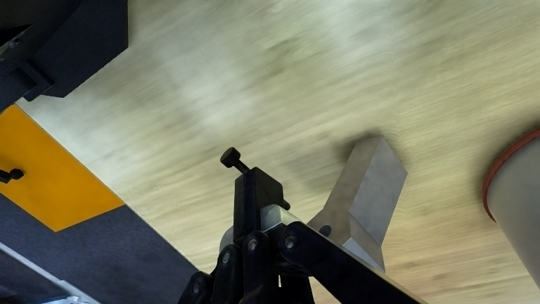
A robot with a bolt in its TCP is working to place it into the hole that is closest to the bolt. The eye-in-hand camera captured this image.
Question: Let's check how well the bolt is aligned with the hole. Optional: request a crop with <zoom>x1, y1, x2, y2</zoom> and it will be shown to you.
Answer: <zoom>260, 170, 360, 270</zoom>
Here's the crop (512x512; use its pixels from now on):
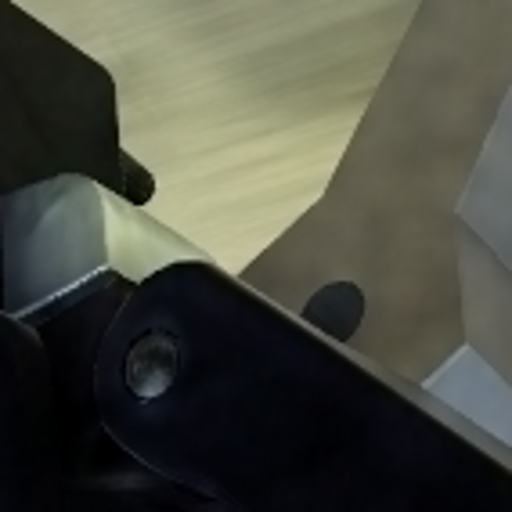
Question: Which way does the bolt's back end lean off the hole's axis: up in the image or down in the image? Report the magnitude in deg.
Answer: Unclear from this view: somewhere between 12° up and 18° down. A closer look or another angle would help.
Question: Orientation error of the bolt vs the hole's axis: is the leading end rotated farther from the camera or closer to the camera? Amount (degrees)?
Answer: Unclear from this view: somewhere between 13° closer and 18° farther. I'd look again from closer, or from another side.
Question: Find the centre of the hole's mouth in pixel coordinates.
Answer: [330, 315]
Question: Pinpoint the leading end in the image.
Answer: [144, 194]
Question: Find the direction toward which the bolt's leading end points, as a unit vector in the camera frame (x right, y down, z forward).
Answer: [0.67, 0.63, 0.39]
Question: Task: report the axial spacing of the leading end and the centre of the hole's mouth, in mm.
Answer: 31.3 mm
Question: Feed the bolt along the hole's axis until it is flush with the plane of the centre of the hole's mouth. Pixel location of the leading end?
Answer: [308, 349]
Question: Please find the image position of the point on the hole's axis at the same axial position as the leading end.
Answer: [170, 159]
